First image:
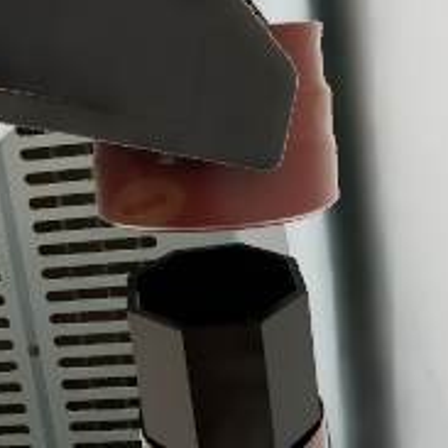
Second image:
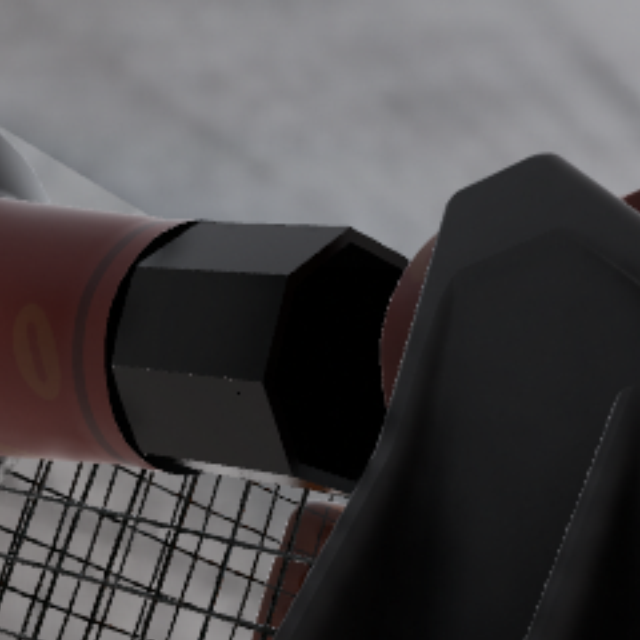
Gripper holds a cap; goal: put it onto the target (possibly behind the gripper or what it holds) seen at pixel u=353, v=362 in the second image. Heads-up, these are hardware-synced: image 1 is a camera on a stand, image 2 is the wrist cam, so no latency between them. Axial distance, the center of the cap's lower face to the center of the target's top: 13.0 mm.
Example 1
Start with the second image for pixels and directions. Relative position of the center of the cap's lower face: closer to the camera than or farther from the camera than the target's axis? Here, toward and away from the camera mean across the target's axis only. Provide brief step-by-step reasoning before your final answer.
The second image: leading end at (495, 373), target at (353, 362)
The first image: leading end at (216, 215), target at (212, 283)
Let g be the gap along the axis, d the offset away from the second image's camera, and s the offset downward in the second image
s ≈ -0.3 mm
In the second image it looks 14.0 mm out along the axis: 0.79 g + 0.61 d = 14.0
In the first image it looks 8.8 mm out along the axis: 0.89 g - 0.45 d - 0.1 s = 8.8
Solving: g = 13.0 mm, d = 6.2 mm
Answer: farther
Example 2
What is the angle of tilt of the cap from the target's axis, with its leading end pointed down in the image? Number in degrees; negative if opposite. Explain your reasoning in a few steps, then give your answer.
Leading end at (495, 373)
10 mm back along its center line: (568, 369)
If it were straight, that would be at (584, 381)
The difference has a component of 10.8 px up in the image
At about 10.76 px/mm, that's 10.8 / 10.76 = 1.0 mm
Its tail end leans asin(1.0 / 10) = 6° that way, so its leading end points down in the image
Answer: 6
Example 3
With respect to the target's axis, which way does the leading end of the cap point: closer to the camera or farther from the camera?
farther
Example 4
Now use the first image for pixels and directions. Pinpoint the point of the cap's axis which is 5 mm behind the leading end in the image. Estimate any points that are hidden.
(213, 178)
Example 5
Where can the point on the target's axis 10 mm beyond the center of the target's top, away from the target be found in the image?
(204, 219)
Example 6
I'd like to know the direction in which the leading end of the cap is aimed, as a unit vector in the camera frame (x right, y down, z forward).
[0.09, 1.00, 0.00]
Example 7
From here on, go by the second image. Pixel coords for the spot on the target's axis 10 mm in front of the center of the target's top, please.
(435, 370)
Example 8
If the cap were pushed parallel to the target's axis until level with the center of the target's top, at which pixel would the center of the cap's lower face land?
(389, 362)
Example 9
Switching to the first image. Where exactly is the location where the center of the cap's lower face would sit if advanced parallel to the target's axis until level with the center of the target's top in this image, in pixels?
(227, 301)
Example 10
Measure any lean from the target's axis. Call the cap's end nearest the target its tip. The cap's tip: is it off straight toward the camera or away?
Toward, by 16°.
